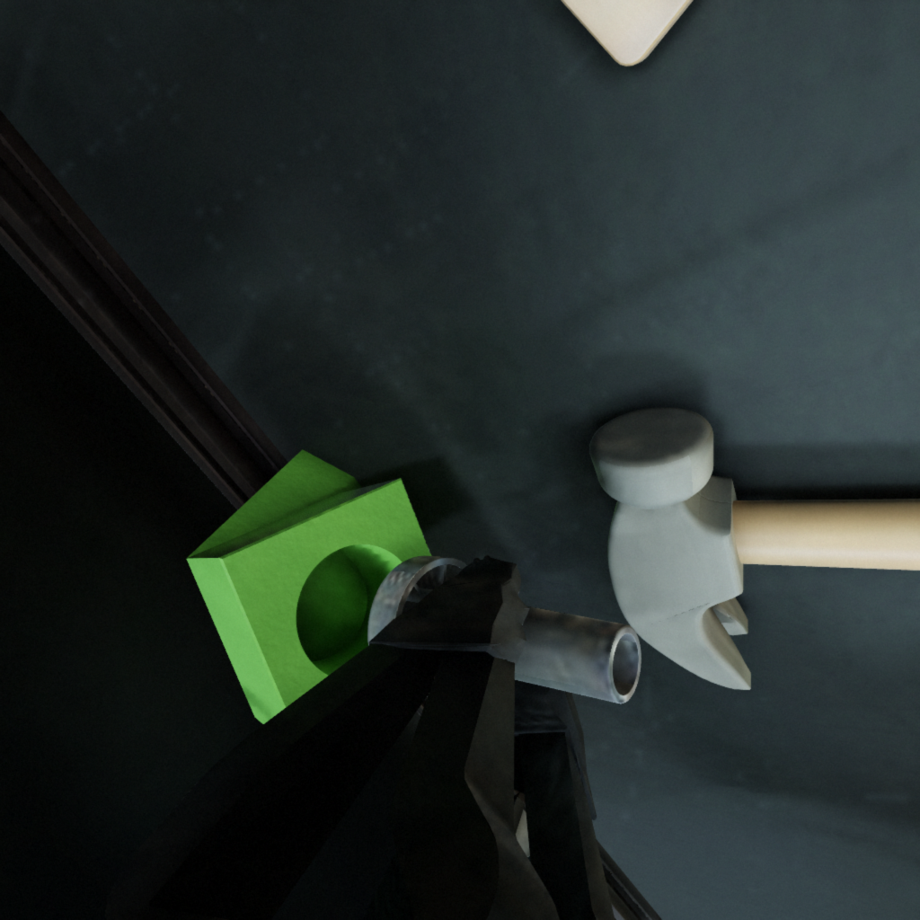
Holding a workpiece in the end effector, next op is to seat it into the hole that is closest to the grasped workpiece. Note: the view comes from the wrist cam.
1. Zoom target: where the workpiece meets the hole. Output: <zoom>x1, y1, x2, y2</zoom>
<zoom>160, 310, 680, 830</zoom>
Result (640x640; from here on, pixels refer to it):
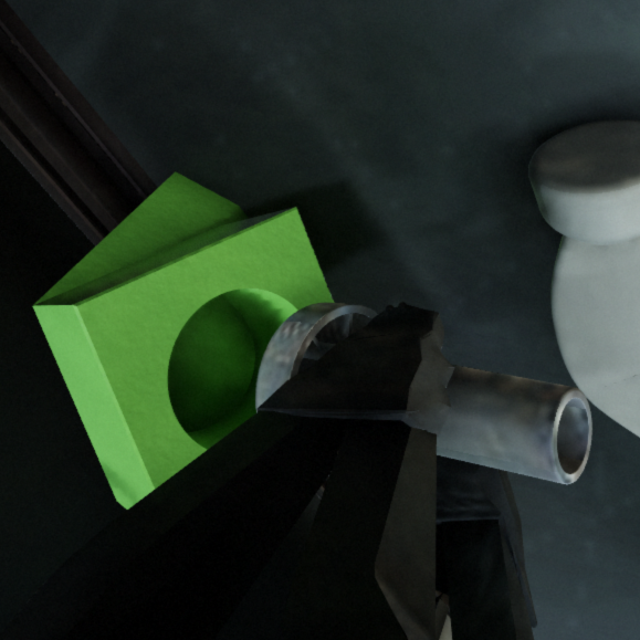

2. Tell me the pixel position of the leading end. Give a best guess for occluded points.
(313, 381)

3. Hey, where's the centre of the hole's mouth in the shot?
(247, 370)

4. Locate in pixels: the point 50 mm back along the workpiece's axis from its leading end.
(538, 428)

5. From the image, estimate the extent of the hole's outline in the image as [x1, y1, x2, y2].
[167, 288, 317, 456]

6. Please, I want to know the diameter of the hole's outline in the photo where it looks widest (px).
170 px

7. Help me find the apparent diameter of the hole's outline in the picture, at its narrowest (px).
148 px

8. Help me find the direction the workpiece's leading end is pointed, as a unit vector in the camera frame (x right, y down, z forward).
[-0.75, 0.04, 0.66]

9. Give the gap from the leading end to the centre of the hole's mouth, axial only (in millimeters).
14.2 mm

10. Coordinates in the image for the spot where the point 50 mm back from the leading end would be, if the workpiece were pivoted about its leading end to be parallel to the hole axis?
(486, 411)

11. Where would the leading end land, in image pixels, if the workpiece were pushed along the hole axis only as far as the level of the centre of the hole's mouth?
(280, 375)

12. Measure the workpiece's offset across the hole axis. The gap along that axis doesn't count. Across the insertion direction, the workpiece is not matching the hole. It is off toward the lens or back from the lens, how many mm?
Back from the lens, 8.1 mm.

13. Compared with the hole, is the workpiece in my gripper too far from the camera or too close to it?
It's too far from the camera.

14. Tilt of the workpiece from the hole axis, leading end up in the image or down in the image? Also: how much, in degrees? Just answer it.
up, 1.3°

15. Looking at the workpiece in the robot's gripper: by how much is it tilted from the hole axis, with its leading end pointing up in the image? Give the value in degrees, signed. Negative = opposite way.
+1.3

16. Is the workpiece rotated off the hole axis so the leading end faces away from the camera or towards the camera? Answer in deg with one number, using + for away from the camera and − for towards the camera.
-15.1

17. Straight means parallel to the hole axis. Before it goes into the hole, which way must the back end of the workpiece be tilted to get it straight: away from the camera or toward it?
The back end must be tilted 15.1° toward the camera.
